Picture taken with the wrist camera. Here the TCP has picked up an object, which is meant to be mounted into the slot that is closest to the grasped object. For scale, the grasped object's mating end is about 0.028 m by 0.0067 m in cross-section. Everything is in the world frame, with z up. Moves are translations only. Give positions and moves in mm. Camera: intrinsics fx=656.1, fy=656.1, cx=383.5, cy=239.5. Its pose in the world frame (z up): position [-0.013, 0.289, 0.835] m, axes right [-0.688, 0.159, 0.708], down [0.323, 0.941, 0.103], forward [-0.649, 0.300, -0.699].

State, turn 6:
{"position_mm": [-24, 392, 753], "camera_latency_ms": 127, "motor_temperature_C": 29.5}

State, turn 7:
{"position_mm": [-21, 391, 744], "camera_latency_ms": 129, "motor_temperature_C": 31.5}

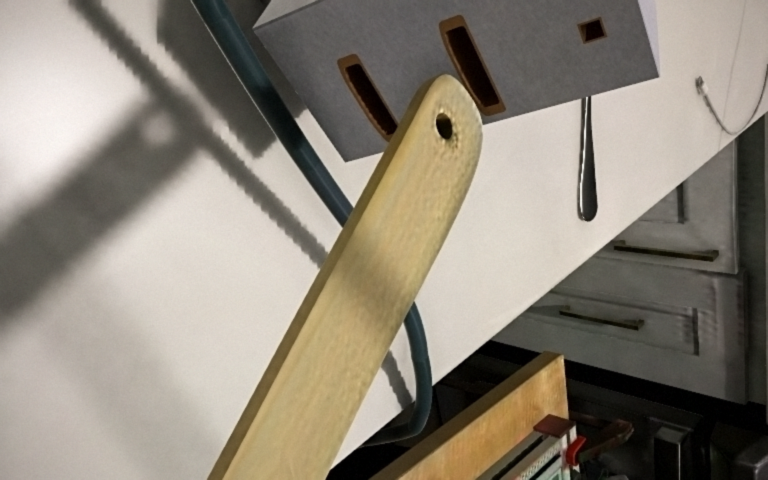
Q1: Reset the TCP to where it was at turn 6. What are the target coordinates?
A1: [-24, 392, 753]

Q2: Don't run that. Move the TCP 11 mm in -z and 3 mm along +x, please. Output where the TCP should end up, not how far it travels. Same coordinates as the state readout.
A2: [-18, 391, 733]
